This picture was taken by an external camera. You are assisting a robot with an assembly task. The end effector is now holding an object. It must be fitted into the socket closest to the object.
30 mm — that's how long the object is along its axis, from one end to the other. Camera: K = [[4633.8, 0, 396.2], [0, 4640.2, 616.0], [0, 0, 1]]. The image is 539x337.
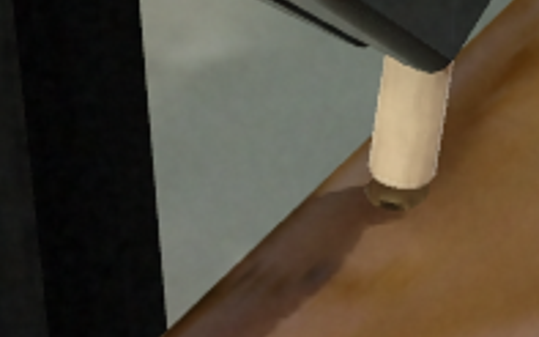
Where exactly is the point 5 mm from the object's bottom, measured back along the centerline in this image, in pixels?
[409, 122]

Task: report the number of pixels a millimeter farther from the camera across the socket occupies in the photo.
7.3

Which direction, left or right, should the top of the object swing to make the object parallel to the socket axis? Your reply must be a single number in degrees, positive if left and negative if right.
10.2

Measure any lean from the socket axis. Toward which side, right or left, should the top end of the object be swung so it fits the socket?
left

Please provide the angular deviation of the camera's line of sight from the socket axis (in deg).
52.3°

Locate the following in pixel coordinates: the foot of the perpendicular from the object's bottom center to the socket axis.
[396, 174]

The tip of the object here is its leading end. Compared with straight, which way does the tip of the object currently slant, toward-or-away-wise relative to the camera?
Toward the camera

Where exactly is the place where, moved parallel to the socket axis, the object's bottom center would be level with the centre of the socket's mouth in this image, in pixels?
[401, 192]

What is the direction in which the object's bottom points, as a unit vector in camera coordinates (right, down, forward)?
[-0.14, 0.87, 0.47]

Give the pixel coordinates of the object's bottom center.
[400, 177]

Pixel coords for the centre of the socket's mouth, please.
[397, 190]
